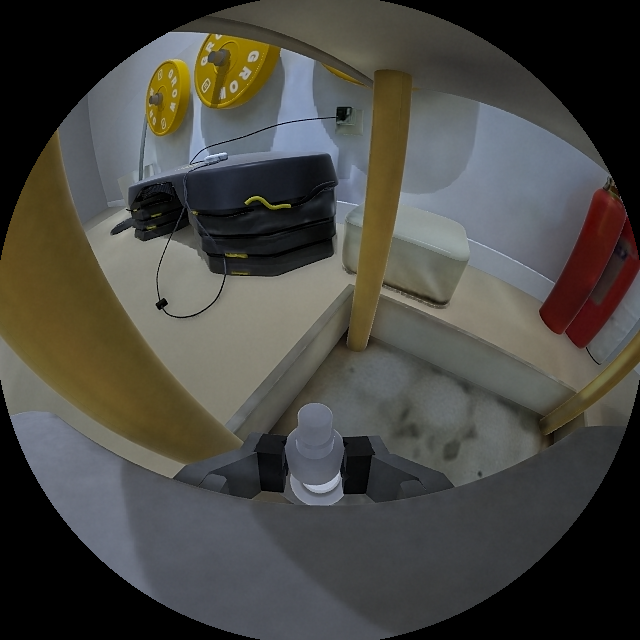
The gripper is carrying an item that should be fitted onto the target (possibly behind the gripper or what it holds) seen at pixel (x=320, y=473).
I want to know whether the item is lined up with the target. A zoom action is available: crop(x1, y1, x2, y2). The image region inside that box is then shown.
crop(260, 400, 370, 510)
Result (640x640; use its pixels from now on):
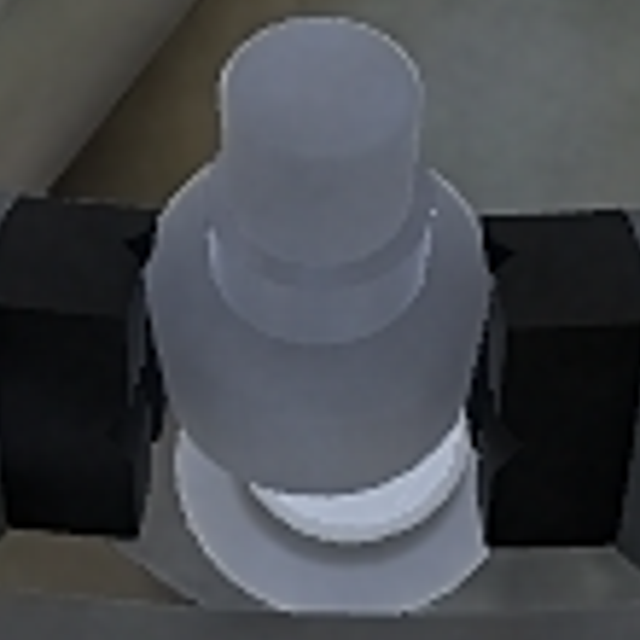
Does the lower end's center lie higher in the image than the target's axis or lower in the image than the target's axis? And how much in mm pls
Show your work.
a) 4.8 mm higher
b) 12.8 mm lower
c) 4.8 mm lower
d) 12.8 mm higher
Lower end at (317, 361), target at (353, 428)
Gap along the axis ≈ 3.8 mm
Pushed straight on, it lands at (317, 367)
Its miss has a component of 61.1 px up in the image
Scale that way ≈ 12.73 px/mm
Offset = 61.1 / 12.73 = 4.8 mm
Answer: a
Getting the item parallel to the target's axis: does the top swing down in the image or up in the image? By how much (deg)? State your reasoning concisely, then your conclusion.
Lower end at (317, 361)
30 mm back along its center line: (320, 124)
If it were straight, that would be at (309, 289)
The difference has a component of 171.8 px up in the image
At about 17.9 px/mm, that's 171.8 / 17.9 = 9.6 mm
Its top leans asin(9.6 / 30) = 19° that way, so its lower end points down in the image
Answer: Down, 19 degrees
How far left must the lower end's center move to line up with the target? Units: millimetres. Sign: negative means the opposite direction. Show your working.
Lower end at (317, 361), target at (353, 428)
Gap along the axis ≈ 3.8 mm
Pushed straight on, it lands at (317, 367)
Its miss has a component of 35.4 px left
Scale that way ≈ 13.78 px/mm
Offset = 35.4 / 13.78 = 2.6 mm
Answer: -2.6
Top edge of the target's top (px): (352, 324)
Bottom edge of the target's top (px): (353, 534)
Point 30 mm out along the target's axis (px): (360, 387)
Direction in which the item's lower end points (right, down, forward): [-0.02, 0.89, 0.46]
